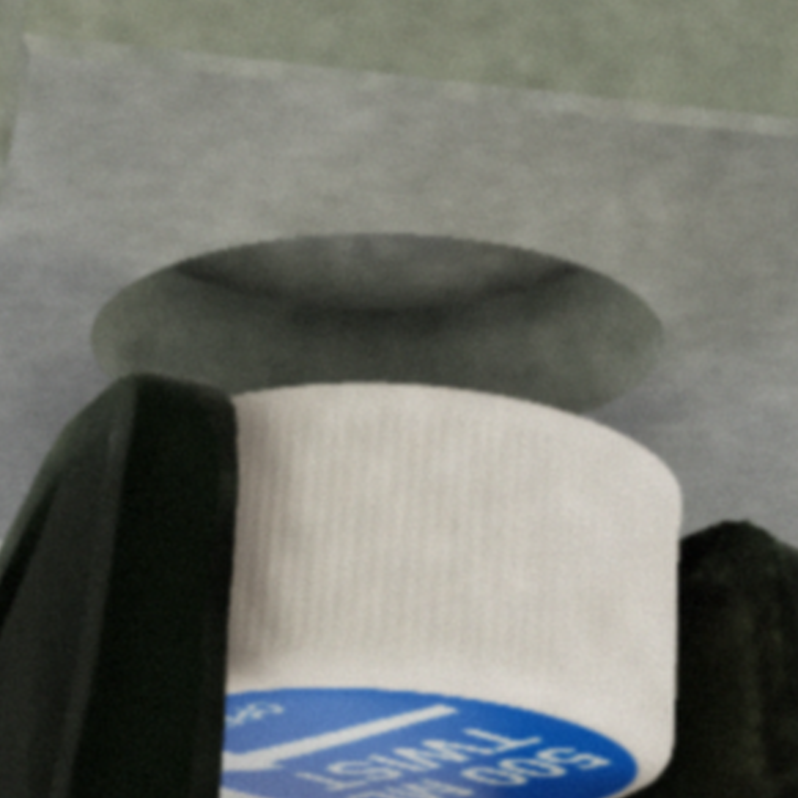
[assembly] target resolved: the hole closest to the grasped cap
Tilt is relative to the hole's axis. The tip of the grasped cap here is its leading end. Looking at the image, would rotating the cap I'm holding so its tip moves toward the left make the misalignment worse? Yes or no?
No
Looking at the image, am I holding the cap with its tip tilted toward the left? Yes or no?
No
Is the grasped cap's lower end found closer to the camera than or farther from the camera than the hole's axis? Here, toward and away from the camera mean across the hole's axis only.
farther
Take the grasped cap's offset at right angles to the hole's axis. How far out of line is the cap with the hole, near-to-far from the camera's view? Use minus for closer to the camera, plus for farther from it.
+2.8 mm
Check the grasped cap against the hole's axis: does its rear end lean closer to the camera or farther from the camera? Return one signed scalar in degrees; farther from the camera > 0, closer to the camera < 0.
-2
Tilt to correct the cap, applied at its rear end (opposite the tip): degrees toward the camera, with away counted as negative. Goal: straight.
-2°
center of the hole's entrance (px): (376, 350)
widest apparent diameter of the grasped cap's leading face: 549 px
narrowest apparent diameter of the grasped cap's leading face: 193 px
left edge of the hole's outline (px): (91, 349)
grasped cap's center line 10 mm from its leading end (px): (394, 667)
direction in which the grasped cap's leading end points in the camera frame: [0.08, -0.89, 0.45]
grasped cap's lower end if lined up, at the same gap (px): (376, 472)
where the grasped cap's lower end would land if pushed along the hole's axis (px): (404, 369)
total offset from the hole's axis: 3.2 mm
